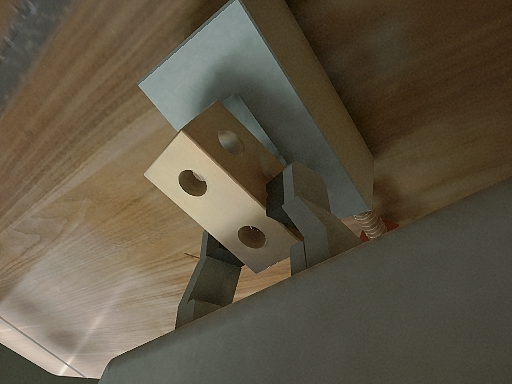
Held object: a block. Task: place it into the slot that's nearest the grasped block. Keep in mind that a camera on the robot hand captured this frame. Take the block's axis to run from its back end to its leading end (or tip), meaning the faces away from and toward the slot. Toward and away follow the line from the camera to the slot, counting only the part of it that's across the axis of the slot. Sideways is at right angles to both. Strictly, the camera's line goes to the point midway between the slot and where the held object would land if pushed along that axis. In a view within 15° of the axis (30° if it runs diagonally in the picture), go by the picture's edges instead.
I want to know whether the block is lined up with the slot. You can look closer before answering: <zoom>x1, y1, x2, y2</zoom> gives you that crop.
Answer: <zoom>90, 0, 370, 280</zoom>
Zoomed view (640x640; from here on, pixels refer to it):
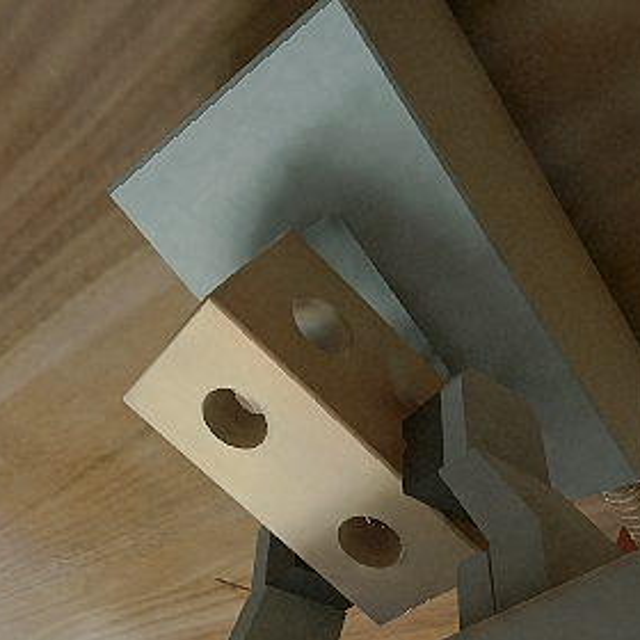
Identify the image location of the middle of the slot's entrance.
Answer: x=370, y=372
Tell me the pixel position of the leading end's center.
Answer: x=363, y=389
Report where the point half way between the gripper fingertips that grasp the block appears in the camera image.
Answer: x=385, y=460
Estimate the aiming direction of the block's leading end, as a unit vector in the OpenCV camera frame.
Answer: [0.31, -0.56, 0.77]
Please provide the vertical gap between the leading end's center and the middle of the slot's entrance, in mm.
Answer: 8.2
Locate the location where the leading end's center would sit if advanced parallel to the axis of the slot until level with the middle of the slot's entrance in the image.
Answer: x=376, y=365
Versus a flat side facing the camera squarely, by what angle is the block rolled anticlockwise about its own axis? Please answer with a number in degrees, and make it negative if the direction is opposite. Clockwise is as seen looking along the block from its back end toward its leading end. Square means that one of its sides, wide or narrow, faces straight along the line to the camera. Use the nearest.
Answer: -14
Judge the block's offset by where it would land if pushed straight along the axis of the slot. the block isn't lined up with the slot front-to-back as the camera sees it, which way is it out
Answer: forward, toward the camera
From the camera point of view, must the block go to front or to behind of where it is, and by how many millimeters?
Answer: To behind, 2.2 mm
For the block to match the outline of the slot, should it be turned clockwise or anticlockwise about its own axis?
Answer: clockwise
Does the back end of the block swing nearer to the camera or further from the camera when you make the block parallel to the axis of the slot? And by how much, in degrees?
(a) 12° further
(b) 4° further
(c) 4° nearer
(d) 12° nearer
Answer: b
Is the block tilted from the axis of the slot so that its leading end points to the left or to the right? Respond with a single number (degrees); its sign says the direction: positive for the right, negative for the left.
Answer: 3
